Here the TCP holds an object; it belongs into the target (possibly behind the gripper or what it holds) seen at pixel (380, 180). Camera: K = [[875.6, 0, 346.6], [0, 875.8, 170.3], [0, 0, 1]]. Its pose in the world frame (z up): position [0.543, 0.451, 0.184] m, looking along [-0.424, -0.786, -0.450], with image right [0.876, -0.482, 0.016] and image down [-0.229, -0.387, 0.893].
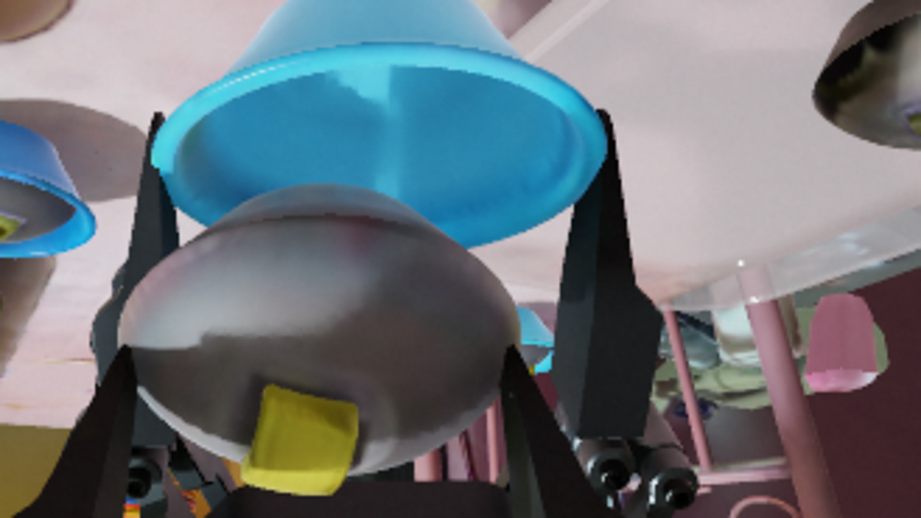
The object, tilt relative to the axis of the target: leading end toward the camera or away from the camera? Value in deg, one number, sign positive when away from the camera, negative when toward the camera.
+20.0
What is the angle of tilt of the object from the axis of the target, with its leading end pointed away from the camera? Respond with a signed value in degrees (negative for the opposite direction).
+20.0
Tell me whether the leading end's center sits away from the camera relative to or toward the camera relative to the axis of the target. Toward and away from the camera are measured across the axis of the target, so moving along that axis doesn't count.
away
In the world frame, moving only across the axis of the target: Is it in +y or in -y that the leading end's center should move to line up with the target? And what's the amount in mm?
+y, 2 mm
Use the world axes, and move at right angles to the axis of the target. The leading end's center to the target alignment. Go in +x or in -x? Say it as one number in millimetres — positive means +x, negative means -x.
+12
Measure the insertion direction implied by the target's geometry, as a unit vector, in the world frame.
[0.00, 0.00, -1.00]
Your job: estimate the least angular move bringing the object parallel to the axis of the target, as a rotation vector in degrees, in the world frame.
[18, -9, 0]
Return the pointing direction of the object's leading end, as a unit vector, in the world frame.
[-0.16, -0.30, -0.94]
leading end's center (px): (324, 265)
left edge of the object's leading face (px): (201, 267)
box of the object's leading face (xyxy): [202, 176, 445, 338]
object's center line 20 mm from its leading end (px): (323, 363)
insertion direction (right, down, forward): [-0.02, -0.89, 0.45]
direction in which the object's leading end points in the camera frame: [-0.01, -0.69, 0.73]
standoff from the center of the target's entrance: 13 mm
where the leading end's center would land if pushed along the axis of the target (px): (324, 199)
